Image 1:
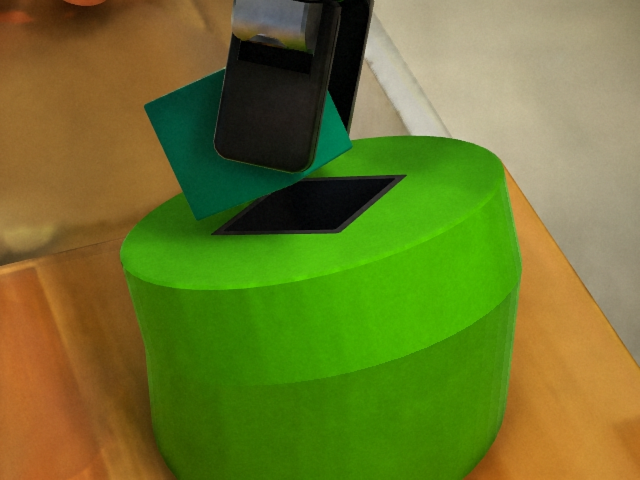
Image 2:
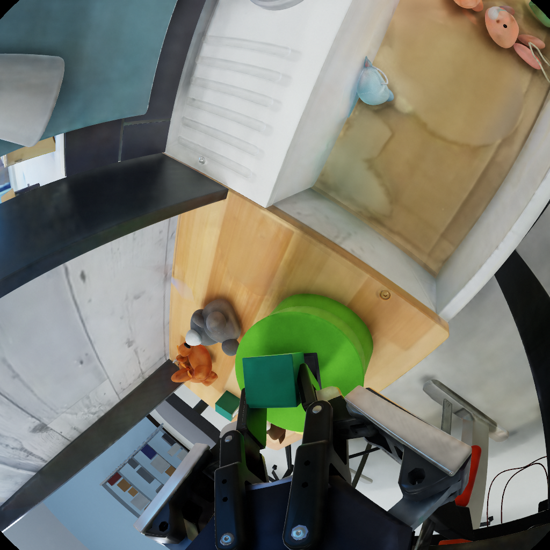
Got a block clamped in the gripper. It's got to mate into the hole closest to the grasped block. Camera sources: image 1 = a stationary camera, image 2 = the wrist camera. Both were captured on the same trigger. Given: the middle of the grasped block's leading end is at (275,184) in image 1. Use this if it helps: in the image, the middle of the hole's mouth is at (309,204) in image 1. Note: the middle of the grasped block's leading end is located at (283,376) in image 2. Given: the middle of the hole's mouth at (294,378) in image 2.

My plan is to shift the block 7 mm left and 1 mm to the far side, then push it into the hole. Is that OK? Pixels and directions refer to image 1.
No. That move goes the wrong way. Swing the block's rear end 11° right and 13° to the near side, pivoting on its leading end. Shift the block 7 mm right and 1 mm to the far side. Then guide it straight in.
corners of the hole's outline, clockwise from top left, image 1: (222,231), (286,181), (396,178), (335,229)
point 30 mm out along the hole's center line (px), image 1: (280,82)
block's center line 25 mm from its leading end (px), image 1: (230,84)
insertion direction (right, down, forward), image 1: [0.22, 0.92, 0.34]
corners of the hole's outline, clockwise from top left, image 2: (270,358), (314,355), (319,397), (277,397)
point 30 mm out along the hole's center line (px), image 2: (279,399)
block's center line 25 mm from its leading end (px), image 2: (270,381)
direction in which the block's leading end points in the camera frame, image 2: [0.32, 0.24, 0.92]
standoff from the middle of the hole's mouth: 7 mm
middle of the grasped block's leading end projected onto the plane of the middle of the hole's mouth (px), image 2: (287,371)
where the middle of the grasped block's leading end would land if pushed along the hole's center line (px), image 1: (282,212)
